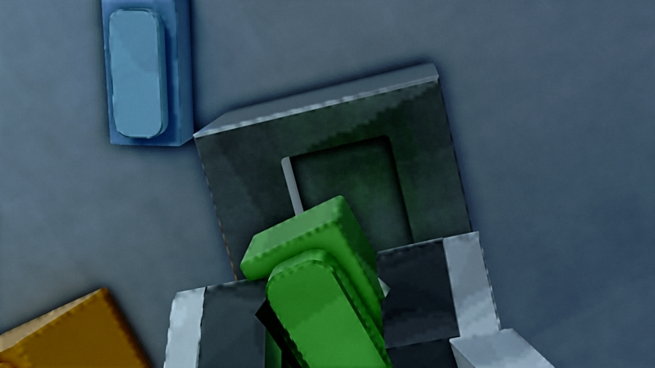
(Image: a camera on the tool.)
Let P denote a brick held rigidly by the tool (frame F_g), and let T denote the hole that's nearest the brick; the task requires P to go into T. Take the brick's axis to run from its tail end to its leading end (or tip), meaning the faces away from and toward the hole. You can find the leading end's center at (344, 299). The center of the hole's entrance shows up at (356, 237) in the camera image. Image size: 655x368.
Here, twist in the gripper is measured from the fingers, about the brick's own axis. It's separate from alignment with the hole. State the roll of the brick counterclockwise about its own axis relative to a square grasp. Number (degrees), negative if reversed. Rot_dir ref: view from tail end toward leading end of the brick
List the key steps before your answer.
Across its leading end, its midline runs from (300, 318) to (390, 279)
Square in the fingers, that would run from (296, 308) to (394, 289)
So it's rolled about 13° counterclockwise
Answer: 13
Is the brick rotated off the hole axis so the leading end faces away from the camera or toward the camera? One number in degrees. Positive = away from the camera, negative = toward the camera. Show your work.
If it were straight, the brick would be seen about 23° from end-on
It's seen about 28° from end-on
Its tail end leans 28 - 23 = 5° away from the camera, so its leading end points toward the camera
Answer: -5
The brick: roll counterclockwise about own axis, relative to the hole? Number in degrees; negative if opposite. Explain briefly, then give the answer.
Across its leading end, its midline runs from (300, 318) to (390, 279)
Matched to the hole, that would run from (296, 308) to (394, 289)
So it's rolled about 14° counterclockwise
Answer: 14
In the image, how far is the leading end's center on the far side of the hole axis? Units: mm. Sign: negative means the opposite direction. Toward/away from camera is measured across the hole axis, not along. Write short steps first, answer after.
Leading end at (344, 299), hole at (356, 237)
Gap along the axis ≈ 25.7 mm
Pushed straight in, it lands at (354, 246)
Its miss has a component of 9.4 px away from the camera
Scale that way ≈ 5.0 px/mm
Offset = 9.4 / 5.0 = 1.9 mm
Answer: 1.9
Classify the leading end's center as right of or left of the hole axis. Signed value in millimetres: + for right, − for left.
-0.1
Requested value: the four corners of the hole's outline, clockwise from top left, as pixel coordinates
(280, 158), (388, 133), (431, 313), (327, 333)
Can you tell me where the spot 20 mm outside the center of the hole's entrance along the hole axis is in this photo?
(349, 275)
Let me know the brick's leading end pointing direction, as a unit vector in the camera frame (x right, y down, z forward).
[0.11, -0.33, 0.94]
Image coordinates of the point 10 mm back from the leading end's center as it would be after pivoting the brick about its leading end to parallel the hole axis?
(339, 326)
